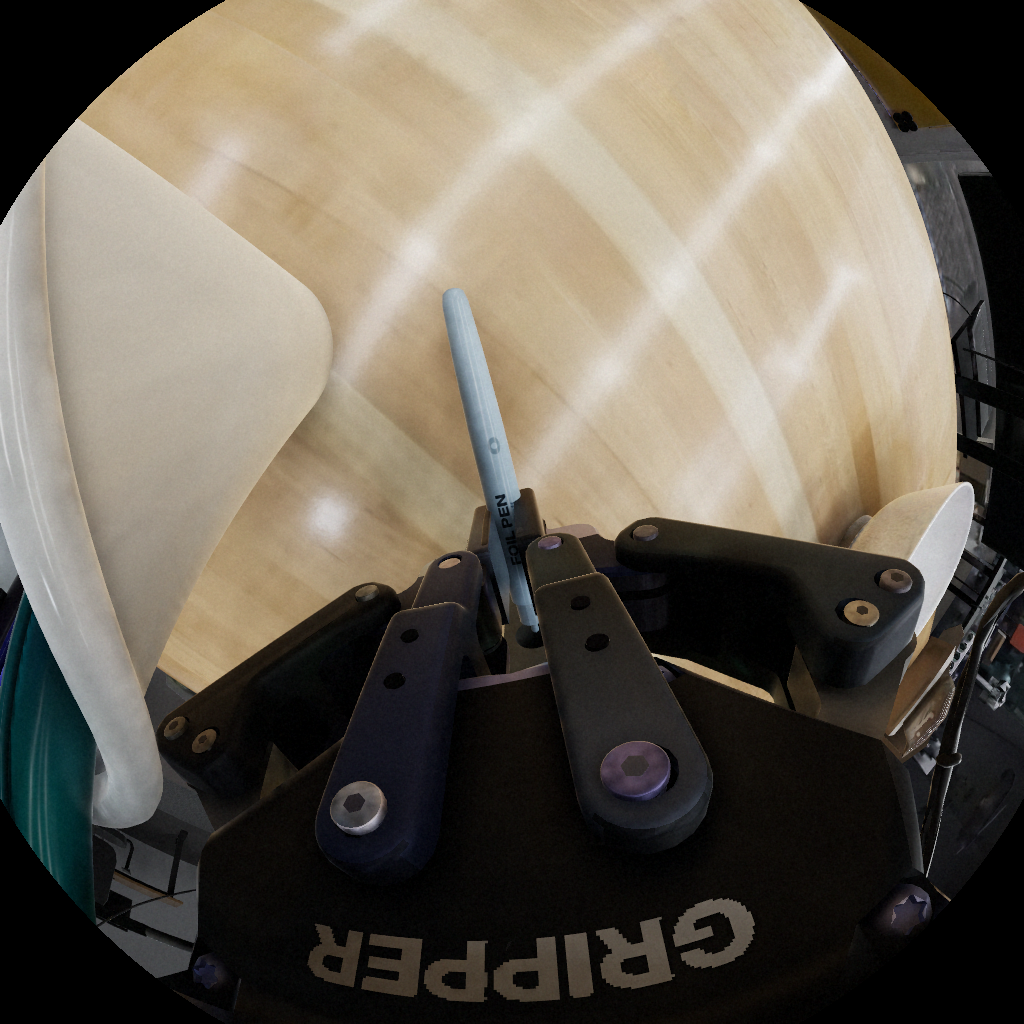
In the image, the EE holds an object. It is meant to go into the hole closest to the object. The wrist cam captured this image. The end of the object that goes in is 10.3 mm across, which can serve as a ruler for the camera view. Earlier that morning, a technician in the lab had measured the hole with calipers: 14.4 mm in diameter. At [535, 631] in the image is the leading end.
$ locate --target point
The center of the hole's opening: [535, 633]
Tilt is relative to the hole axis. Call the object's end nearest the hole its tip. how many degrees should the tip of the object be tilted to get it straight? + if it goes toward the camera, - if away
-8°
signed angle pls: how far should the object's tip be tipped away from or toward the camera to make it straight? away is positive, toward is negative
+8°
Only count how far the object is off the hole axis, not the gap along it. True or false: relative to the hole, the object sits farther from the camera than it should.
False
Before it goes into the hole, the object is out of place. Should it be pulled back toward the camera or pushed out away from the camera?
Pushed out
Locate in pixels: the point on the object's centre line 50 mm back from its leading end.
[502, 495]
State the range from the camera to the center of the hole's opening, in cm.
14.7 cm
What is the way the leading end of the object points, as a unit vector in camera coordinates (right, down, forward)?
[0.22, 0.92, 0.33]
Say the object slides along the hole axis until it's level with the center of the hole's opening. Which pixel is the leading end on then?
[538, 640]
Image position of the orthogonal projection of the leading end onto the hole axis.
[532, 625]
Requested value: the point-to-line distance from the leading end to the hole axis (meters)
0.004 m
